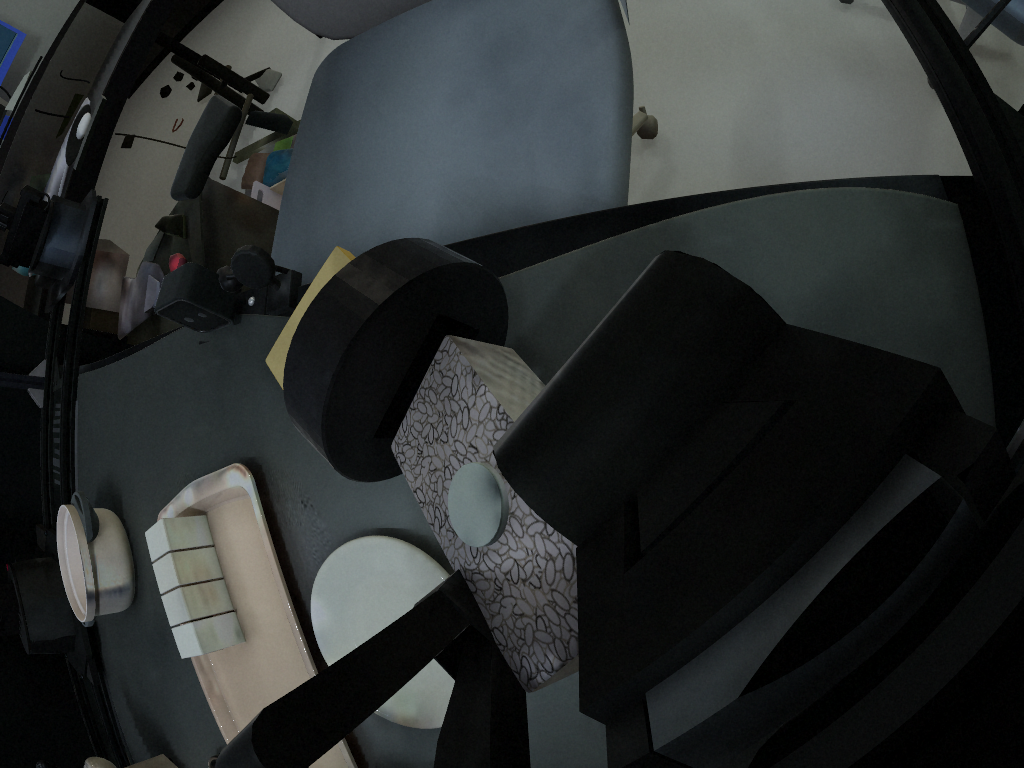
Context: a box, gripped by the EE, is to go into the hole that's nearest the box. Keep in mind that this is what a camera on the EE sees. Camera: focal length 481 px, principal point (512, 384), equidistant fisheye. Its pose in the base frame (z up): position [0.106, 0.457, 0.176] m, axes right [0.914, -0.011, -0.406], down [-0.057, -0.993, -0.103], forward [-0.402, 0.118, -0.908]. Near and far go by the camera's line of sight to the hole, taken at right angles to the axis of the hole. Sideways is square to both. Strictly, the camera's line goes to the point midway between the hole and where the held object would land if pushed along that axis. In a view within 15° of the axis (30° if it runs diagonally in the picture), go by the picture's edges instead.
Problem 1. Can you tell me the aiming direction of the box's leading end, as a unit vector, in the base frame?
[-0.67, 0.68, -0.31]
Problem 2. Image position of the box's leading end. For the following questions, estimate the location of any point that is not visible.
(448, 397)
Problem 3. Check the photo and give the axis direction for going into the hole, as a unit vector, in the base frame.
[-0.83, 0.56, 0.00]
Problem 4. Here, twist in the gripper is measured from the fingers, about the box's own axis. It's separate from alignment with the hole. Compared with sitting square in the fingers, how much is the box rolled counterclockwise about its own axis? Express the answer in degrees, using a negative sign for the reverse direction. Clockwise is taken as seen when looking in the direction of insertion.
+14
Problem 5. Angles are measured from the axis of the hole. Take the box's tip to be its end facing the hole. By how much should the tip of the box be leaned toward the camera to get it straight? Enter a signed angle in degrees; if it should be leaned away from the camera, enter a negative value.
15°
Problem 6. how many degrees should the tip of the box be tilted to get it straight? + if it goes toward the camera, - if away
+15°
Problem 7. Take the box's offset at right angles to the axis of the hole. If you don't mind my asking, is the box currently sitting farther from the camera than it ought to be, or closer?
closer
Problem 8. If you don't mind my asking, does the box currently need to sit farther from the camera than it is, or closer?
farther
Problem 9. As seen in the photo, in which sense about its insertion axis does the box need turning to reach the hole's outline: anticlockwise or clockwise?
clockwise
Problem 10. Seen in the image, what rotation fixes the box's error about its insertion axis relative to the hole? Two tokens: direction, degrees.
clockwise 12
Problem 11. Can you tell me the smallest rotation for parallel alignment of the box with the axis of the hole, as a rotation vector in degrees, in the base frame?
[10, 15, 11]
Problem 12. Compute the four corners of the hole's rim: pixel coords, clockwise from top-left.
(438, 313), (480, 329), (420, 438), (372, 438)
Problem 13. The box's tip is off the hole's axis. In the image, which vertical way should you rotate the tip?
Down
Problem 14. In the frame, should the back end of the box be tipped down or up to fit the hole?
up
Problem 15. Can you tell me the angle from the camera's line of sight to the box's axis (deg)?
48 degrees
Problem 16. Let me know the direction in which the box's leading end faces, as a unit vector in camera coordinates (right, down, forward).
[-0.49, -0.60, 0.63]
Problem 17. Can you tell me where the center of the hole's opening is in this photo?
(428, 381)
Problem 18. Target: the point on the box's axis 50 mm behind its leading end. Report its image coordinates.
(550, 546)
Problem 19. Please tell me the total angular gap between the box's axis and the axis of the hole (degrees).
21 degrees
